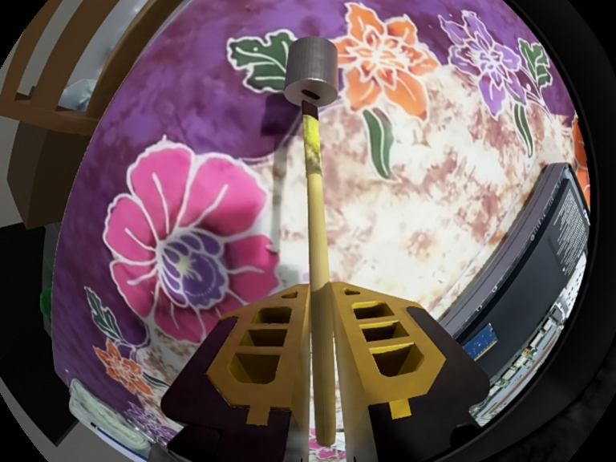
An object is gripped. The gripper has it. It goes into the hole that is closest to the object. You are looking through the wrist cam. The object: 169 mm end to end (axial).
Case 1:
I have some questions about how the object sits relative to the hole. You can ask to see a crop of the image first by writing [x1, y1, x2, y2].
[260, 80, 360, 180]
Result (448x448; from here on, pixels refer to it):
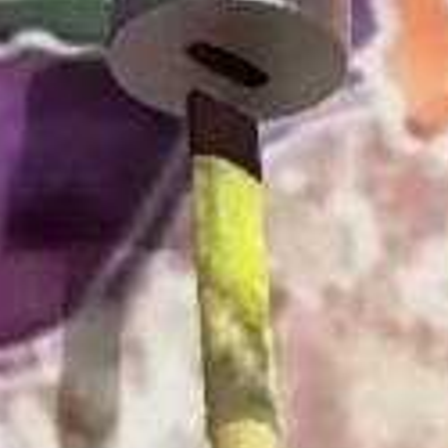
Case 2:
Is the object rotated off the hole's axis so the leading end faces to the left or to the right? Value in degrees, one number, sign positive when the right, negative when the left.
-5
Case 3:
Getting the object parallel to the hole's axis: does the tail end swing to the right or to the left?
Left
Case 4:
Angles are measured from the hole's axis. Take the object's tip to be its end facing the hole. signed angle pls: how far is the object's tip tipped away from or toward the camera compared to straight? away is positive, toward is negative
+8°
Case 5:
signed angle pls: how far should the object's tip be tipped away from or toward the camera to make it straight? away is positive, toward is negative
-8°
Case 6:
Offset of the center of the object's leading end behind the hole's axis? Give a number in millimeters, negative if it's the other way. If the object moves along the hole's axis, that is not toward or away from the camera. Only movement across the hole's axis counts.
5.9
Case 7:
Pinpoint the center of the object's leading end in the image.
(221, 104)
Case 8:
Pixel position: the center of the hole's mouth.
(227, 65)
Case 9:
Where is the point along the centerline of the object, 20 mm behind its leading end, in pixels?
(230, 249)
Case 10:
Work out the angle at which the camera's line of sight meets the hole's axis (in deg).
57°
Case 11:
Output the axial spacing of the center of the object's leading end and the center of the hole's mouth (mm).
1.6 mm
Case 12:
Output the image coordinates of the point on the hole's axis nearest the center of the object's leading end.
(226, 77)
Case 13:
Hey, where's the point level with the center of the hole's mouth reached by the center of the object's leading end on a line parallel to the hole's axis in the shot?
(222, 92)
